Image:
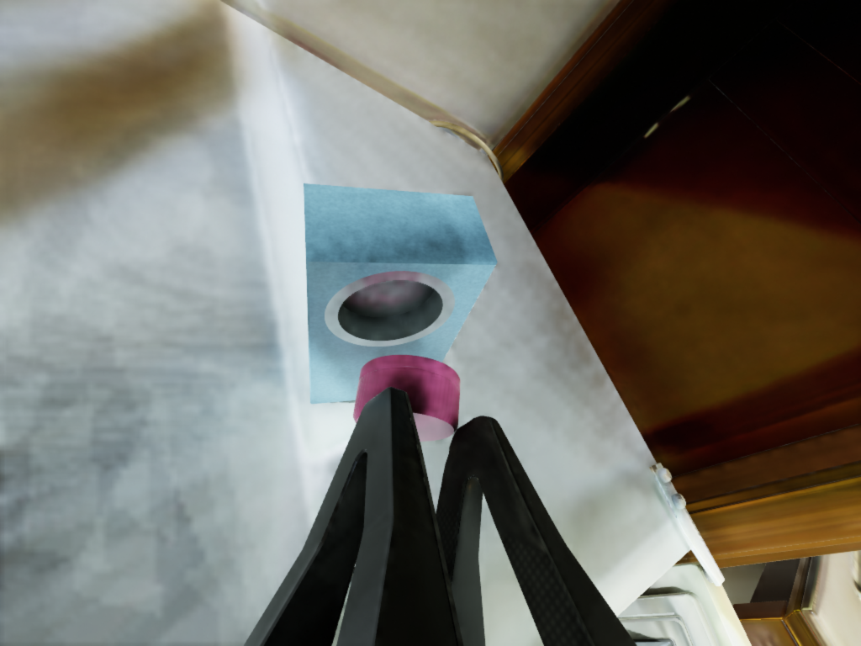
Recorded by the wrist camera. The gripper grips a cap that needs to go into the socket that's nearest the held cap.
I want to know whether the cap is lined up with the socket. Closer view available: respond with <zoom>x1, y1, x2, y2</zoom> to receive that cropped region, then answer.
<zoom>290, 210, 510, 430</zoom>
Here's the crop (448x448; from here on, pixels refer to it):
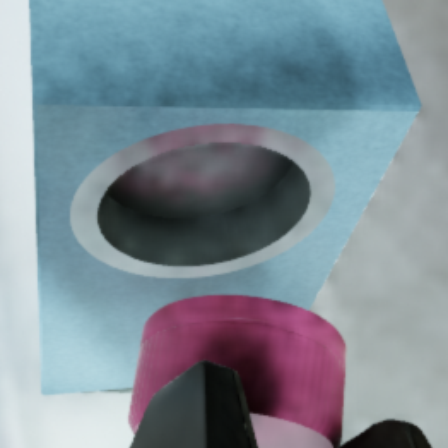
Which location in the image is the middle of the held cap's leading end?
x=245, y=340
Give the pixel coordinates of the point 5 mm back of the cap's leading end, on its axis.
x=241, y=370
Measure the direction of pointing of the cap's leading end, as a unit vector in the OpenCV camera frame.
[0.07, -0.85, 0.53]
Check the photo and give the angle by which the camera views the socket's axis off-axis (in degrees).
56°
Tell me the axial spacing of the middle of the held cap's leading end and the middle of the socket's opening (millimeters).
15.4 mm
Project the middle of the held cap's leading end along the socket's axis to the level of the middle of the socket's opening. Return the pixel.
x=229, y=254
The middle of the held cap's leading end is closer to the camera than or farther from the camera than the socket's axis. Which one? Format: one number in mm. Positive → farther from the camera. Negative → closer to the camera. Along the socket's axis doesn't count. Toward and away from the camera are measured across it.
13.6
